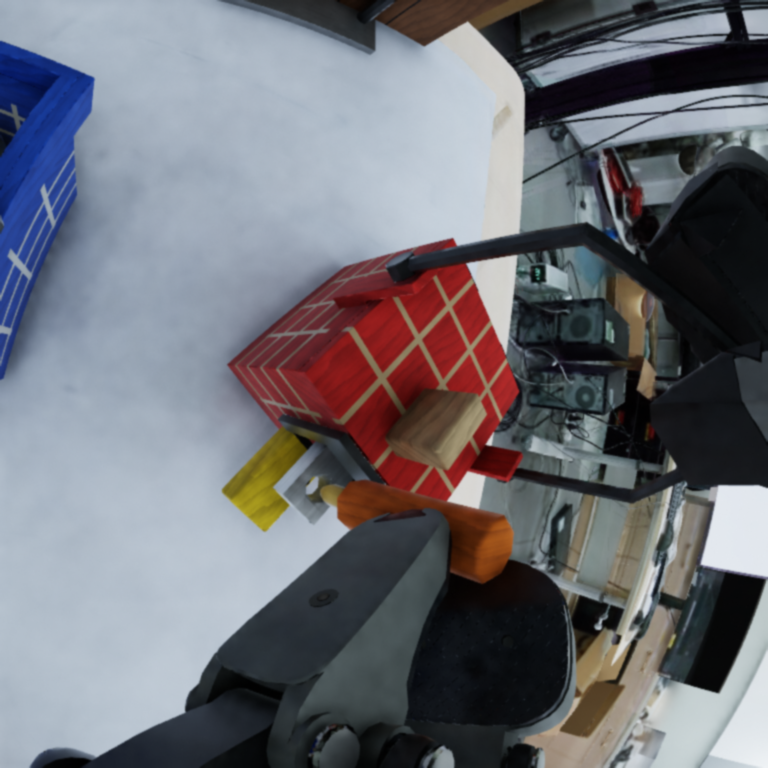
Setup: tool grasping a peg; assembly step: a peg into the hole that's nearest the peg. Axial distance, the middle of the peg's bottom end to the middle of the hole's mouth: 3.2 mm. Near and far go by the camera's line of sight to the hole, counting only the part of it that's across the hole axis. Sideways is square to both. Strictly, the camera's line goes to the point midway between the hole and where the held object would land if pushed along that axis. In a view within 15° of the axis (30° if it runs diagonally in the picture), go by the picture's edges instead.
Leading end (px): (324, 491)
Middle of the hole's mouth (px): (318, 489)
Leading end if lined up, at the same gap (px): (323, 492)
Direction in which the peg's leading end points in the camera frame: [-0.66, 0.00, 0.75]
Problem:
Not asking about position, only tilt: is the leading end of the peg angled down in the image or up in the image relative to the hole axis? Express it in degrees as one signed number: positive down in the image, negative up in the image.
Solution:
4
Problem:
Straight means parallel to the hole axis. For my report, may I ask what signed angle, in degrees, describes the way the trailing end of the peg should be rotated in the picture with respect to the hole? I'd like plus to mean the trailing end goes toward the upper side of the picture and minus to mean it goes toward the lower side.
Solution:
-4°
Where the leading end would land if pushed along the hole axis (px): (318, 488)
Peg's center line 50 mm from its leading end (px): (460, 539)
